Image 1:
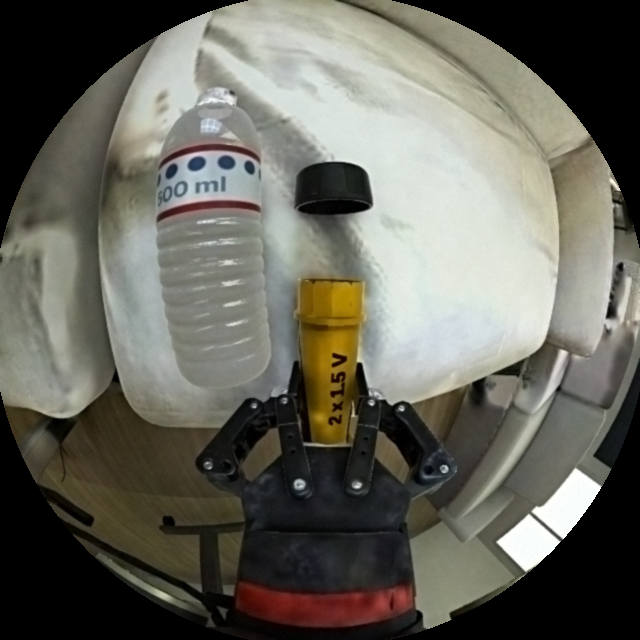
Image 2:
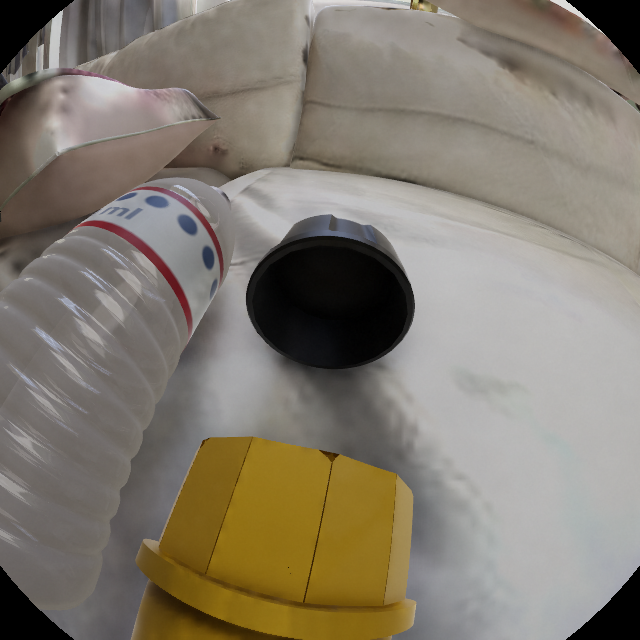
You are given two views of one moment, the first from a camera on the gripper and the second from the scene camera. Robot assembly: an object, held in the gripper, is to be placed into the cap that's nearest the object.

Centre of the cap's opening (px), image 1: (333, 208)
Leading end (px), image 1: (331, 280)
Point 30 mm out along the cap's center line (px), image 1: (335, 252)
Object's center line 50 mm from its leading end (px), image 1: (328, 349)
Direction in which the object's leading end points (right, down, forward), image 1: [0.03, -0.98, -0.21]
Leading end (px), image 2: (300, 487)
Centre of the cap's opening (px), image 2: (328, 316)
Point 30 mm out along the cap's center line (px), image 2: (319, 402)
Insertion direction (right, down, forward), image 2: [0.09, -0.66, 0.74]
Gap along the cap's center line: 49 mm
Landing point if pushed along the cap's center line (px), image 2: (321, 328)
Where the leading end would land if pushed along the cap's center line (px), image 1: (328, 209)
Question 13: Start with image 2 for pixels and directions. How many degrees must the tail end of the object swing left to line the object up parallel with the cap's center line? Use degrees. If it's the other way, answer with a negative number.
-5.1
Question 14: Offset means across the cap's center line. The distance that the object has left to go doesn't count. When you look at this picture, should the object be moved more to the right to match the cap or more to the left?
right
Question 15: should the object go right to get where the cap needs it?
yes
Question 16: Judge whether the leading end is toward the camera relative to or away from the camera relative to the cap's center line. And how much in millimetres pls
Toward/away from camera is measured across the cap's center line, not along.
Away, 5 mm
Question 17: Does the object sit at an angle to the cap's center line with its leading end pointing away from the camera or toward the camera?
Away
